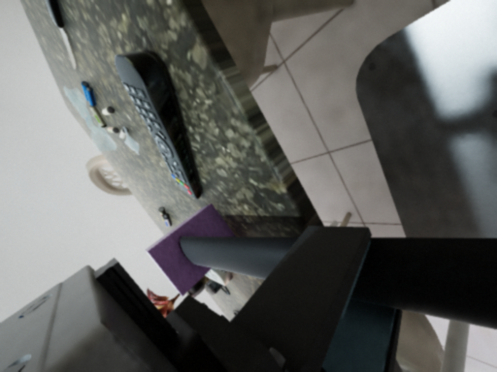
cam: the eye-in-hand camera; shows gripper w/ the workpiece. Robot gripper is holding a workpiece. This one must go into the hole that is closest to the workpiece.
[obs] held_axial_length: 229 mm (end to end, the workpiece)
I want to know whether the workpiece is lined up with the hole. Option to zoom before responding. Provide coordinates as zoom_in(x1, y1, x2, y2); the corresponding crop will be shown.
zoom_in(140, 190, 280, 330)
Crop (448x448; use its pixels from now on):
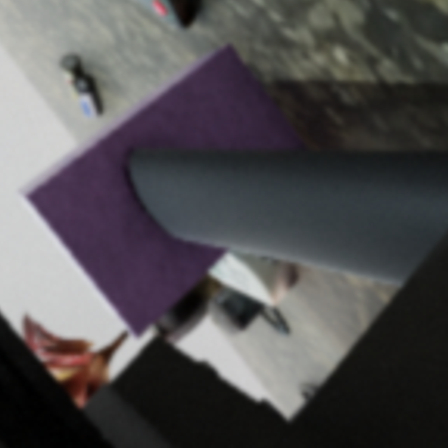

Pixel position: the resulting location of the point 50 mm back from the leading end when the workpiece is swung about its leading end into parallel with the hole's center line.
[196, 209]

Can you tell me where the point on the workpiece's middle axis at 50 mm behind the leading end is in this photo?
[238, 213]

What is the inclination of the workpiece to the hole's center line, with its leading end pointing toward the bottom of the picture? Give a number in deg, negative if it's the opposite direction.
-2

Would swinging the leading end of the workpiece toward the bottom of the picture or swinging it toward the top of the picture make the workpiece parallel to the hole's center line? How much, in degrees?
Down, 2°

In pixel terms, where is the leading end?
[156, 201]

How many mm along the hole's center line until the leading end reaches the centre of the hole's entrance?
Unclear when looking along the axis: about 0 to 25 mm. A side view would help.

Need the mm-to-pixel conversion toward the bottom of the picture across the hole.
3.0

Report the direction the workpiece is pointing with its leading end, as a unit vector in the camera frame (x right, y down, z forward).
[-0.68, 0.17, 0.72]

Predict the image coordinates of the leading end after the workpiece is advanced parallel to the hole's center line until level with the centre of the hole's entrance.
[152, 200]

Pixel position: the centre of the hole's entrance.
[154, 199]
